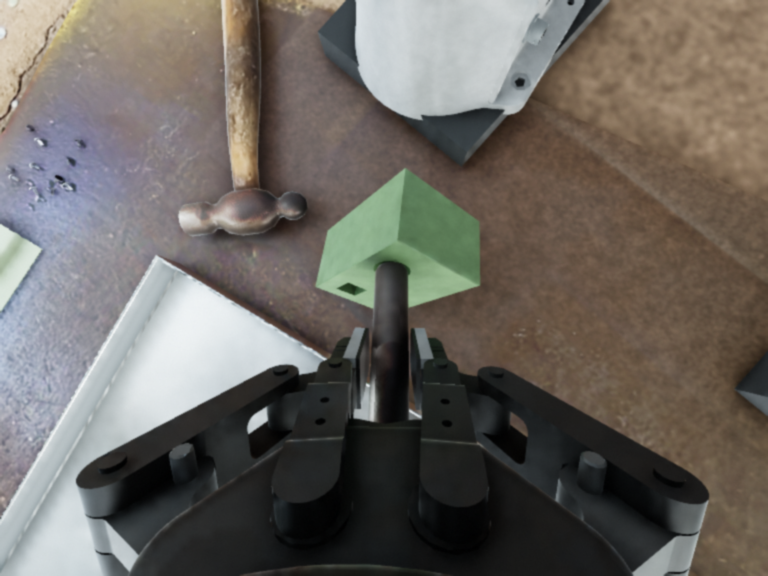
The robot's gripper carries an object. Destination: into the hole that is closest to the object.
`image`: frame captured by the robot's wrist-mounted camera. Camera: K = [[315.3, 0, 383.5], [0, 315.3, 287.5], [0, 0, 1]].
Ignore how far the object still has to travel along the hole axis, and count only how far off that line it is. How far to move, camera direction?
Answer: 4 mm away from the camera.

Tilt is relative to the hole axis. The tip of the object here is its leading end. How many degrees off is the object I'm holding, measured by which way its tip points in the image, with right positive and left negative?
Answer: -5°

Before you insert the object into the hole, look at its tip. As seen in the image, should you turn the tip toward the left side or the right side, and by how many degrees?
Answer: The right side, 5 degrees
